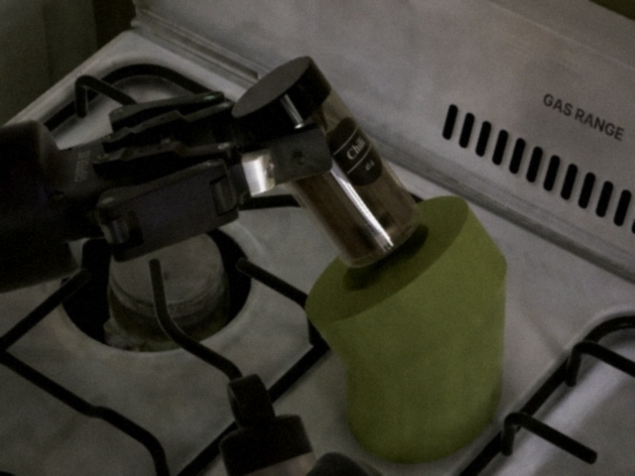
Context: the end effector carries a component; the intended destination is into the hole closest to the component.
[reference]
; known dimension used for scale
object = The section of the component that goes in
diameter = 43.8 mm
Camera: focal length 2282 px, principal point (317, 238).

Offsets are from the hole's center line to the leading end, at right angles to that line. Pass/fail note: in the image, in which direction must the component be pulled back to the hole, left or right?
Left

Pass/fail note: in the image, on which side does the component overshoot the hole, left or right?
Right

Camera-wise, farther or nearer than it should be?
Nearer
